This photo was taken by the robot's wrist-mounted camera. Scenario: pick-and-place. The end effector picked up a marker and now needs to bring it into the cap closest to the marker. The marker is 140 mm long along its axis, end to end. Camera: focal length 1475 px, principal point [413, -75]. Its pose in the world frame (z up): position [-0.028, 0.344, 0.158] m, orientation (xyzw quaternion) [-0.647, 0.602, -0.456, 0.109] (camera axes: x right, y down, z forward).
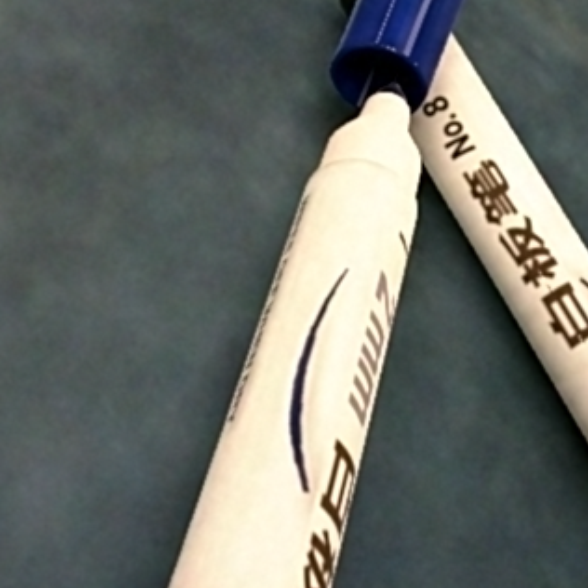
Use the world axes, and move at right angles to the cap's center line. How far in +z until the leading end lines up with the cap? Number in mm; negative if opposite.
-3.3
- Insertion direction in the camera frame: [0.25, -0.61, 0.75]
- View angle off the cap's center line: 47 deg
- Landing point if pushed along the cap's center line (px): [398, 75]
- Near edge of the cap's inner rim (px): [389, 53]
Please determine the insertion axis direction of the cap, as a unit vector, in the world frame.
[0.92, -0.37, 0.11]
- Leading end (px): [393, 87]
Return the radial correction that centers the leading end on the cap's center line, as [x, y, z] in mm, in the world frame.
[1.0, 1.5, -3.3]
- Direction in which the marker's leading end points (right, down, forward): [0.15, -0.47, 0.87]
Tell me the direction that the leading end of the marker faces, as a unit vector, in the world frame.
[0.93, -0.37, -0.10]
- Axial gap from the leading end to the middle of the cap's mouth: 2.5 mm
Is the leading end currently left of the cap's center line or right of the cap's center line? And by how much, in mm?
2.4 mm right
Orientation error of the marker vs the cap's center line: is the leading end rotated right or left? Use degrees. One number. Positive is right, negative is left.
-3
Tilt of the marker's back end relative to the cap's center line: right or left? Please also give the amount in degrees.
3 deg right
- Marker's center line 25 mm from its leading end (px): [362, 197]
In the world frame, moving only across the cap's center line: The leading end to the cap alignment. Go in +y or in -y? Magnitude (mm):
1.5 mm +y
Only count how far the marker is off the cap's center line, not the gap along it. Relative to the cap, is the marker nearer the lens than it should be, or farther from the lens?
Nearer
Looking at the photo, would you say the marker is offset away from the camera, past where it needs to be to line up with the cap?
No
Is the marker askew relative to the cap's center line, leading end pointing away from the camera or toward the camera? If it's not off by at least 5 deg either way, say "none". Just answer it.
Away
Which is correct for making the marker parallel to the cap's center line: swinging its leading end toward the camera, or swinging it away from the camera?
Toward
